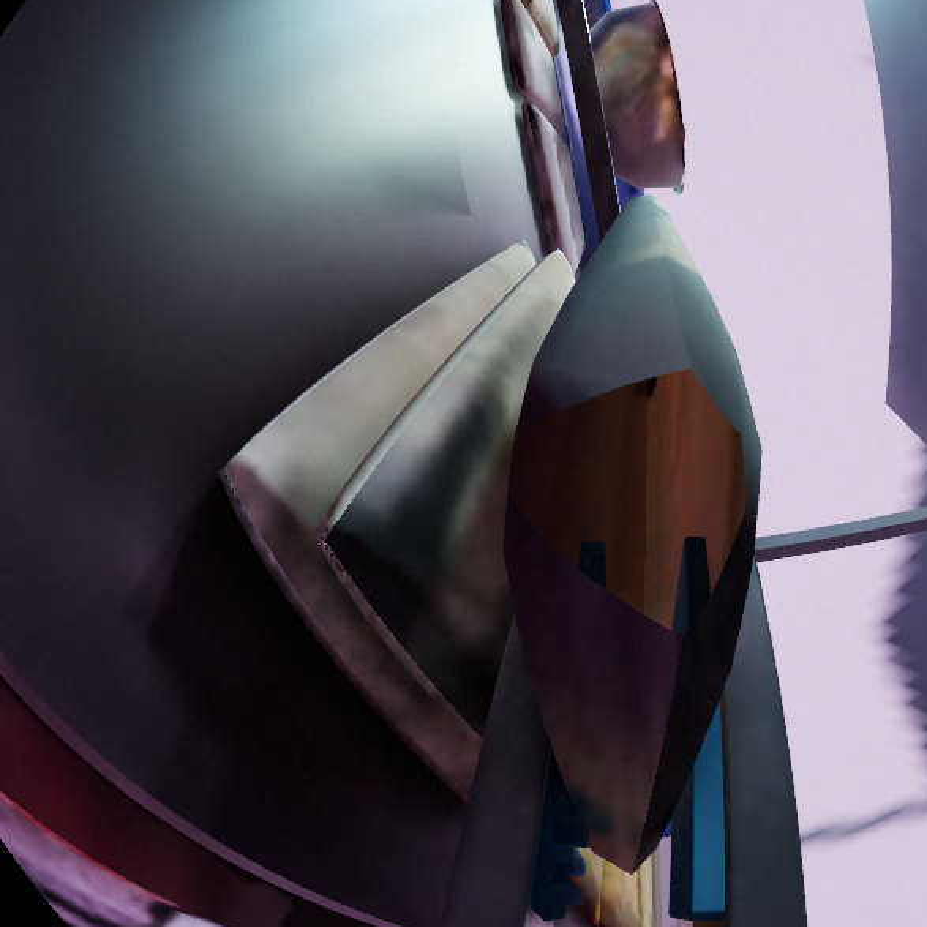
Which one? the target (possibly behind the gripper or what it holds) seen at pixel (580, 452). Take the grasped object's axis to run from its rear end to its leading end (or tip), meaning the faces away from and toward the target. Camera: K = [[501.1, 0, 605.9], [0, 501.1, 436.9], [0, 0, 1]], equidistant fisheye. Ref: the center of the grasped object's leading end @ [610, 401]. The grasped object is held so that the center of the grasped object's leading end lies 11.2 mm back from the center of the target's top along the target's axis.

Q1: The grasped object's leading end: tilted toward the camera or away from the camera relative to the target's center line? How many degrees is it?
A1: toward, 1°
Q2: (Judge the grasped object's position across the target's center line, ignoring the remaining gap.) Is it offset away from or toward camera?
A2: Toward
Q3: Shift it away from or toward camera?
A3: Away
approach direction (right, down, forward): [-0.99, 0.13, 0.10]
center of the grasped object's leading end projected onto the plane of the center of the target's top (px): [562, 408]
